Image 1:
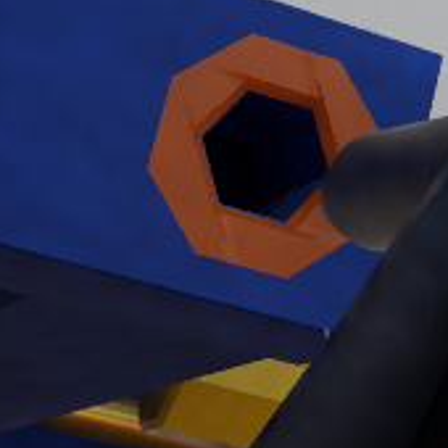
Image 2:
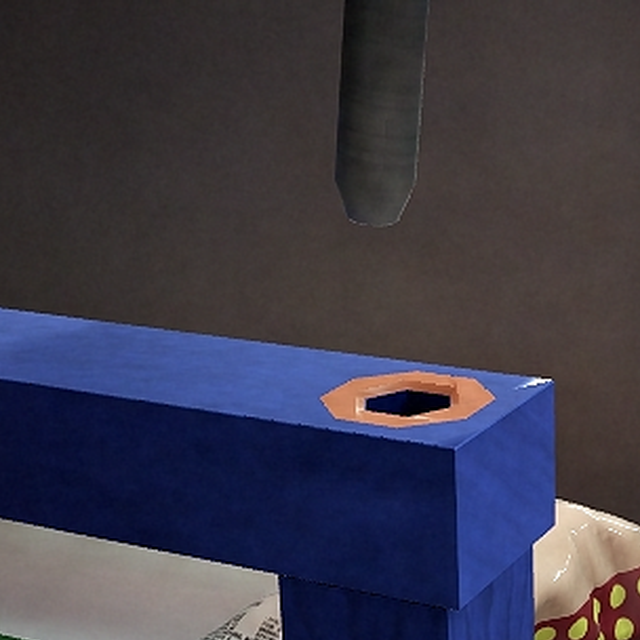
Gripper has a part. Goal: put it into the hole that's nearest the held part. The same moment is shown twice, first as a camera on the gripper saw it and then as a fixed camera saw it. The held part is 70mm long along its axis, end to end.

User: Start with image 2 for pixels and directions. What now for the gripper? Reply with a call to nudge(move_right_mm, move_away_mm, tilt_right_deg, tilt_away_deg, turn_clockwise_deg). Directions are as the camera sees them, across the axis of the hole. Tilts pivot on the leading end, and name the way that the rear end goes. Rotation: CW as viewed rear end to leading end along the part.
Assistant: nudge(3.6, 7.2, -6, 5, 0)
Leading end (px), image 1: [352, 196]
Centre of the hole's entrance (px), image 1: [269, 154]
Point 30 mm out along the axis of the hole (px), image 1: [384, 98]
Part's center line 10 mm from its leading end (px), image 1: [409, 186]
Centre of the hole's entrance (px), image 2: [407, 398]
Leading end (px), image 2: [372, 219]
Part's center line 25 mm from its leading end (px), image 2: [385, 17]
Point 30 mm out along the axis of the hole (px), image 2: [399, 176]
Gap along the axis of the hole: 26.1 mm
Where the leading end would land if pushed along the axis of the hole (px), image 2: [380, 416]
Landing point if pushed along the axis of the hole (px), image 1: [254, 237]
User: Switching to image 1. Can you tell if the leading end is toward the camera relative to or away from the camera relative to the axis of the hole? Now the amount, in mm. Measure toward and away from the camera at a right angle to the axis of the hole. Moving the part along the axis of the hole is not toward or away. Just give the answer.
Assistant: Toward, 4.7 mm
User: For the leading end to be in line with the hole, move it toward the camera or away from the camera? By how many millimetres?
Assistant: Away, 4.7 mm
